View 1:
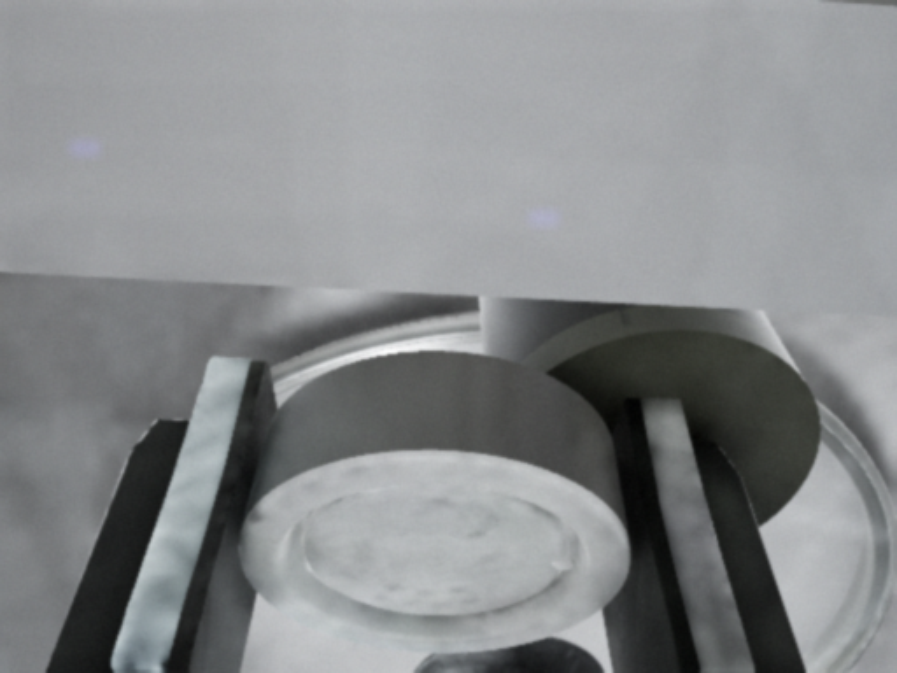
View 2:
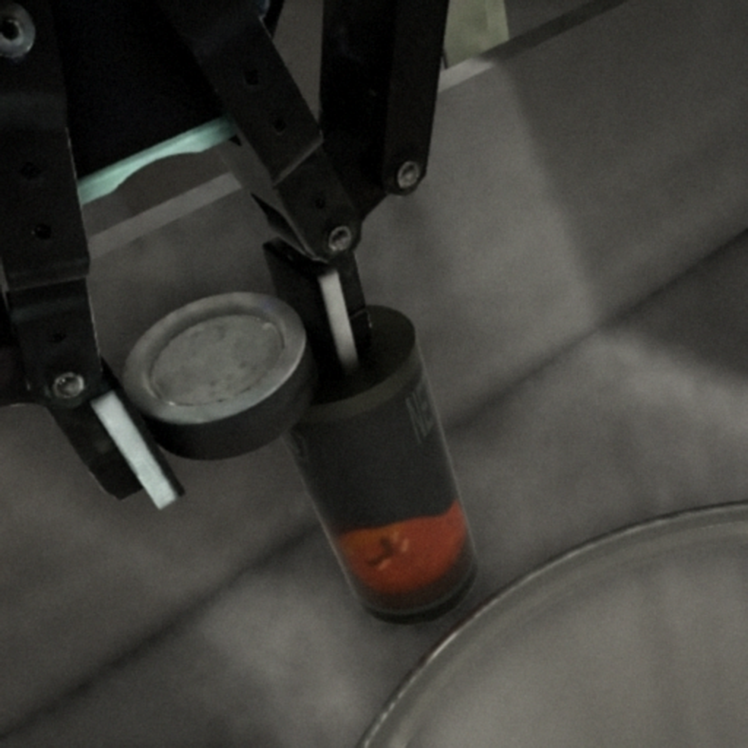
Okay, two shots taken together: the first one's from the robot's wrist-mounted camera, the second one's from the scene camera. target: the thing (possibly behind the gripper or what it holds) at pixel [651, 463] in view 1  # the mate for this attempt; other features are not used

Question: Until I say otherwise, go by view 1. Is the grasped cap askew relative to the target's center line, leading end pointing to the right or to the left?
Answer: Right
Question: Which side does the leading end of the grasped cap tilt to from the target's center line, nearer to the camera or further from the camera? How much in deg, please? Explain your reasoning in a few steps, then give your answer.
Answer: If it were straight, the grasped cap would be seen about 46° from end-on
It's seen about 55° from end-on
Its rear end leans 55 - 46 = 9° further from the camera, so its leading end points nearer to the camera
Answer: 9° nearer
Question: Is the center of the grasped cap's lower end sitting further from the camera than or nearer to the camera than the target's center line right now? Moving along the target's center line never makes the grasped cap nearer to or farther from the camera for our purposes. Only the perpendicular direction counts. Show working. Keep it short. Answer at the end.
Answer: View 1: leading end at [438, 471], target at [651, 463]
View 2: leading end at [231, 390], target at [334, 351]
Let g be the gap along the axis, d the offset away from view 1's camera, and s the offset to the right in view 1
s ≈ -25.3 mm
In view 1 it looks -5.4 mm out along the axis: 0.73 g + 0.67 d + 0.12 s = -5.4
In view 2 it looks -0.9 mm out along the axis: 0.84 g - 0.44 d + 0.31 s = -0.9
Solving: g = 4.1 mm, d = -8.0 mm
Answer: Nearer
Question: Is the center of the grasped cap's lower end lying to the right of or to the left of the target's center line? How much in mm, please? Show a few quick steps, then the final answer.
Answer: Leading end at [438, 471], target at [651, 463]
Gap along the axis ≈ 4.1 mm
Pushed straight on, it lands at [438, 446]
Its miss has a component of 207.6 px to the left
Scale that way ≈ 8.2 px/mm
Offset = 207.6 / 8.2 = 25.3 mm
Answer: 25.3 mm left
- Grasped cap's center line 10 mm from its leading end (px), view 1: [436, 548]
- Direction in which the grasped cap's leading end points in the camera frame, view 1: [0.01, -0.70, 0.71]
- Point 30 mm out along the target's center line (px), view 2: [296, 242]
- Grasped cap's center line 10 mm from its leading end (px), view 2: [217, 359]
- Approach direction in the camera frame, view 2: [0.25, 0.78, 0.58]
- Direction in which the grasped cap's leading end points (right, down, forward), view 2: [0.17, 0.70, 0.69]
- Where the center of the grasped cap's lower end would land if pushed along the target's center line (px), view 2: [238, 404]
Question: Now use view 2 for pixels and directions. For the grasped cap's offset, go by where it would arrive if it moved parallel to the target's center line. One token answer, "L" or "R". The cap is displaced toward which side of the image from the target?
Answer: L
